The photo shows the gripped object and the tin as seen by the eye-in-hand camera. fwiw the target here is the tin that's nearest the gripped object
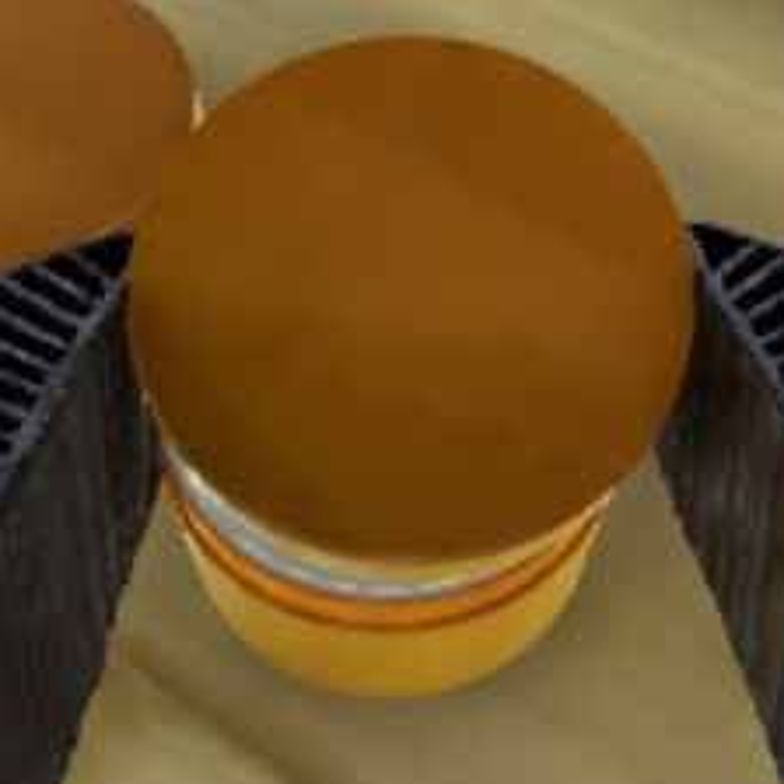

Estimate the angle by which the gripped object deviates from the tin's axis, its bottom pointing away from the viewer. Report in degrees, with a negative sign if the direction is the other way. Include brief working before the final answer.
If it were straight, the gripped object would be seen about 35° from end-on
It's seen about 20° from end-on
Its top leans 35 - 20 = 15° toward the viewer, so its bottom points away from the viewer
Answer: +15
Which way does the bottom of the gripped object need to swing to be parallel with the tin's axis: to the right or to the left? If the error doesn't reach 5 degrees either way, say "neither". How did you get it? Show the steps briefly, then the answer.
Bottom at (409, 319)
10 mm back along its center line: (409, 282)
If it were straight, that would be at (410, 258)
The difference has a component of 1.0 px to the left
At about 10.85 px/mm, that's 1.0 / 10.85 = 0.1 mm
Its top leans asin(0.1 / 10) = 1° that way, so its bottom points to the right
Answer: neither
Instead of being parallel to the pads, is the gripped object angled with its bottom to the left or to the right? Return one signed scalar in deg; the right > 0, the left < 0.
0
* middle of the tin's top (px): (388, 378)
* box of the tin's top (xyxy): [155, 201, 622, 598]
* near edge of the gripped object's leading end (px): (409, 583)
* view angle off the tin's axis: 32 degrees
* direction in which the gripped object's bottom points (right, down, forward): [0.02, 0.33, 0.94]
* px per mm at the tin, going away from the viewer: 7.9
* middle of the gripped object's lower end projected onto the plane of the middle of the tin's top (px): (408, 378)
